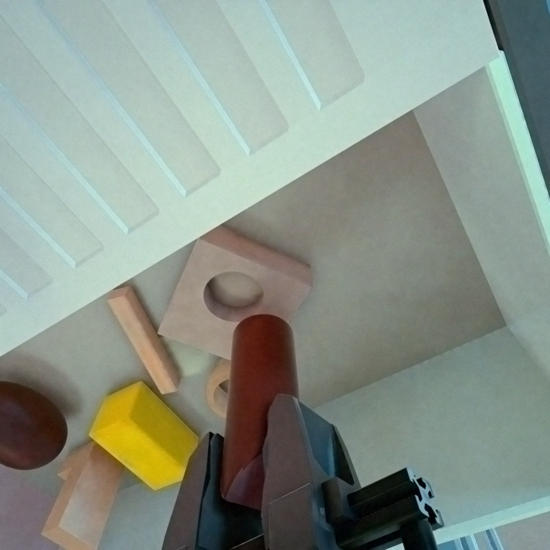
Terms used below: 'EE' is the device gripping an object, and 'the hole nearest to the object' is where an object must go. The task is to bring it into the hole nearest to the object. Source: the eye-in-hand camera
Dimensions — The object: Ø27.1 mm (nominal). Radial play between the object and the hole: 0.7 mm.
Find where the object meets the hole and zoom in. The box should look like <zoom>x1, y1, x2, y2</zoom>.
<zoom>100, 200, 390, 490</zoom>
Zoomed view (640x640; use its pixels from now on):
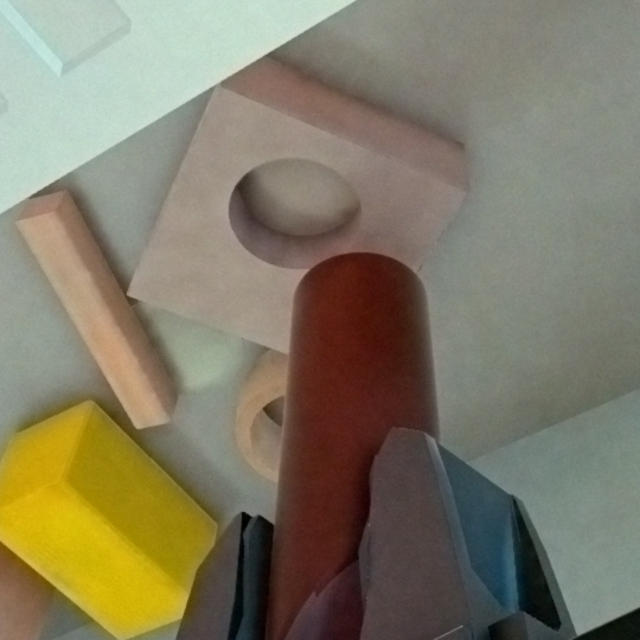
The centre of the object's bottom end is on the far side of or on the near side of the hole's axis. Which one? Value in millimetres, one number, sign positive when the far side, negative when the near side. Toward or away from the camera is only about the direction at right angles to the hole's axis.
+6.9
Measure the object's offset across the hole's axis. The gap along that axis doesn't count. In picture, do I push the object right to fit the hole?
No
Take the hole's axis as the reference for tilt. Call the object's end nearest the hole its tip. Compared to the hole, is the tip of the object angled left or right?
Left.
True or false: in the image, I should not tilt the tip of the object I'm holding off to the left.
True
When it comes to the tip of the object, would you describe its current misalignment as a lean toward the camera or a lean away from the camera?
Toward
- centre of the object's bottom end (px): (360, 302)
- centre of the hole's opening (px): (295, 215)
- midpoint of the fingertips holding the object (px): (350, 498)
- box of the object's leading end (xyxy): [293, 250, 427, 350]
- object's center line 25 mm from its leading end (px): (361, 398)
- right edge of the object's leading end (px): (427, 306)
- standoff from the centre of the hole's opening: 18.7 mm
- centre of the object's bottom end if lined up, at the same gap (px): (287, 268)
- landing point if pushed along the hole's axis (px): (362, 248)
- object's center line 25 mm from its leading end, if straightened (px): (356, 391)
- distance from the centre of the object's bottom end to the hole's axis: 16.7 mm
